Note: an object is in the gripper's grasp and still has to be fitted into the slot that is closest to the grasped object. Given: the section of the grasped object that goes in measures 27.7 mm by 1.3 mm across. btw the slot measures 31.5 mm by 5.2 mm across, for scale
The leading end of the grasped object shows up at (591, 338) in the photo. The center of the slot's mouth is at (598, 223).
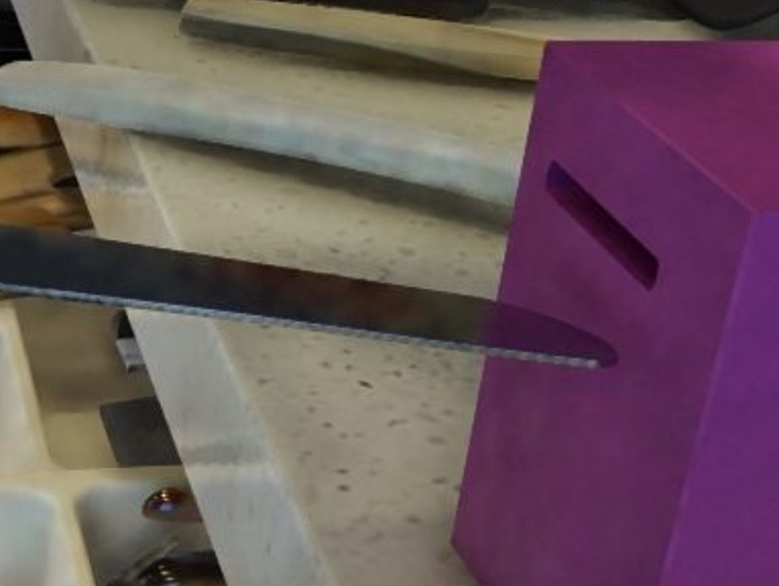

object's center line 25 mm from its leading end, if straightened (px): (412, 351)
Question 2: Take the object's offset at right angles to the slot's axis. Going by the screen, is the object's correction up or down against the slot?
The correction is up on the screen.
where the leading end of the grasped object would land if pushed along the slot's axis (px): (635, 335)
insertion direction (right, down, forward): [0.91, -0.05, 0.41]
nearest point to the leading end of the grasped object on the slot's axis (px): (556, 225)
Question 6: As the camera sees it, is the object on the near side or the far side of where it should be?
the near side
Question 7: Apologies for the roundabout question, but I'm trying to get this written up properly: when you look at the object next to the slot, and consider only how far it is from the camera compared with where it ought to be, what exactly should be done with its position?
Move it farther from the camera
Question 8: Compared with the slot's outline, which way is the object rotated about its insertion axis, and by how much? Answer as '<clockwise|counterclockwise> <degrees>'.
counterclockwise 11.5
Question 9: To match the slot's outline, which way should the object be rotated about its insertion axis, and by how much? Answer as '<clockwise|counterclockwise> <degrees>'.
clockwise 11.5
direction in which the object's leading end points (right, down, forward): [0.81, 0.13, 0.57]
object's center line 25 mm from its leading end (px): (433, 316)
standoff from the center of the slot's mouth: 6 mm
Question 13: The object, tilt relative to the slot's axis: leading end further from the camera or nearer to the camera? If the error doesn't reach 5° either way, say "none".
further
